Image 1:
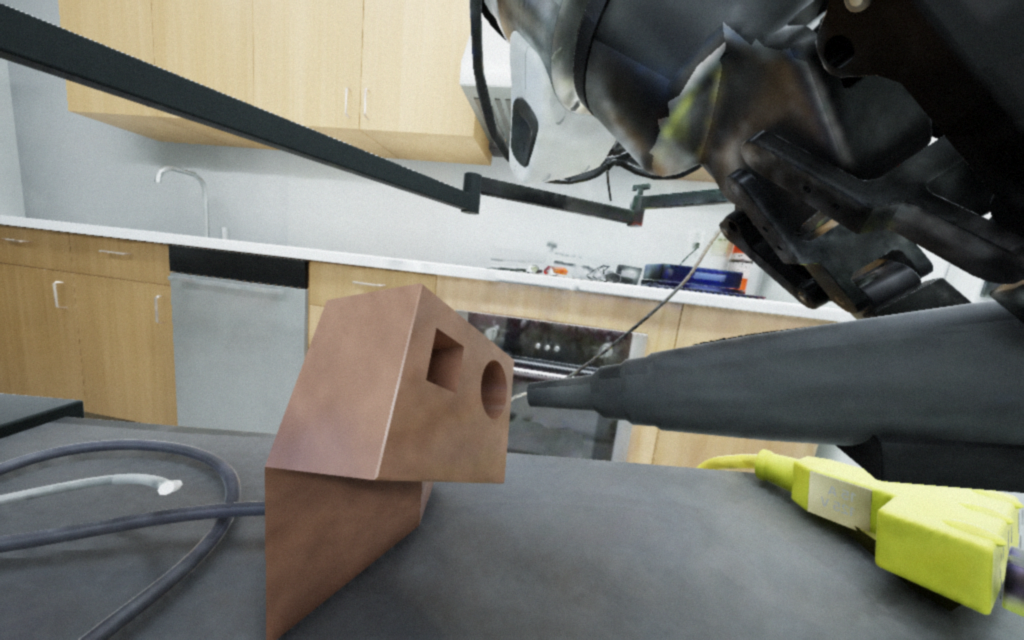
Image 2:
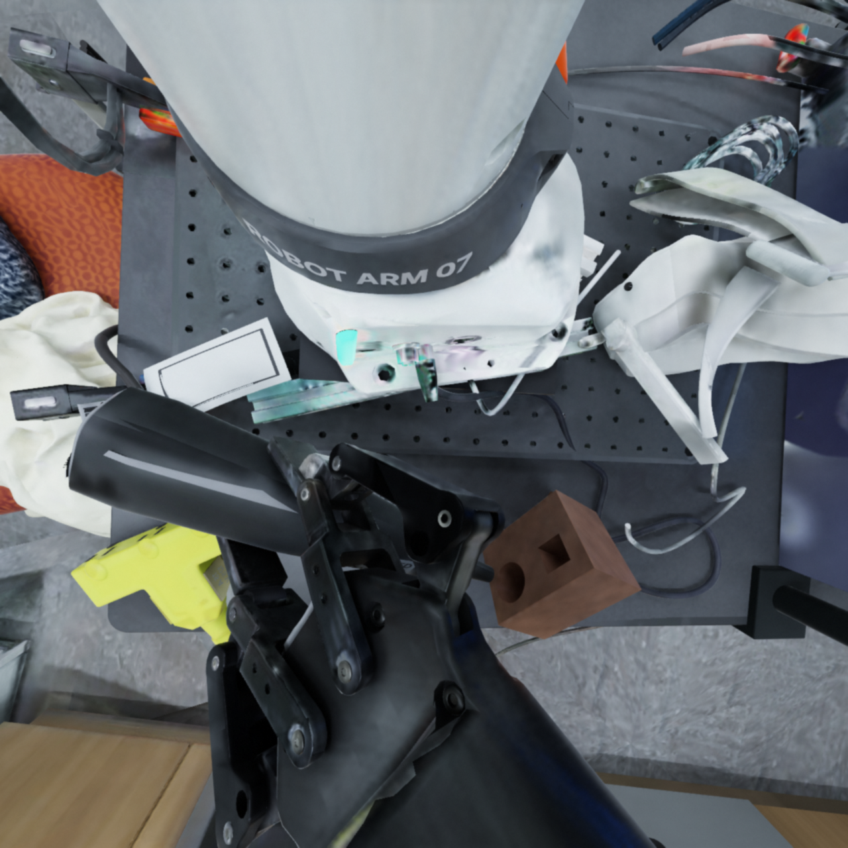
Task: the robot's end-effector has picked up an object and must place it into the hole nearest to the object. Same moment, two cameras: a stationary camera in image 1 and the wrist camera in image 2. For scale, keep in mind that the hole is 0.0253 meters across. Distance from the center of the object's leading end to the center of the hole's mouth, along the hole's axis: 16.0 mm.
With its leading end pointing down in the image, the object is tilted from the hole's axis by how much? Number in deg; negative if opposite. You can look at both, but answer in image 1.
1.4
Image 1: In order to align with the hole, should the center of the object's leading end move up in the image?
yes
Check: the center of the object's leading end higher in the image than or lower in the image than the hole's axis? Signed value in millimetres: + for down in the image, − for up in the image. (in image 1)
2.6
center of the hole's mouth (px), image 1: (494, 389)
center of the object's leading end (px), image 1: (531, 394)
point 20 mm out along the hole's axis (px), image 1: (538, 388)
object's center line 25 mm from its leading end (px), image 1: (590, 392)
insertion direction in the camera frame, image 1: [-0.91, 0.10, 0.39]
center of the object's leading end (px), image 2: (488, 574)
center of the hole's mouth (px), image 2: (510, 582)
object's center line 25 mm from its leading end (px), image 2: (459, 564)
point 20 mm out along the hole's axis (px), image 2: (487, 573)
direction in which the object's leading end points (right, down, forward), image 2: [0.81, 0.43, 0.39]
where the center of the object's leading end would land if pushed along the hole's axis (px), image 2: (506, 580)
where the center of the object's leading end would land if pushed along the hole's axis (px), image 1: (497, 395)
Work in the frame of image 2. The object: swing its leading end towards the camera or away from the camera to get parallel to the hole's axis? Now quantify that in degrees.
0.7° towards
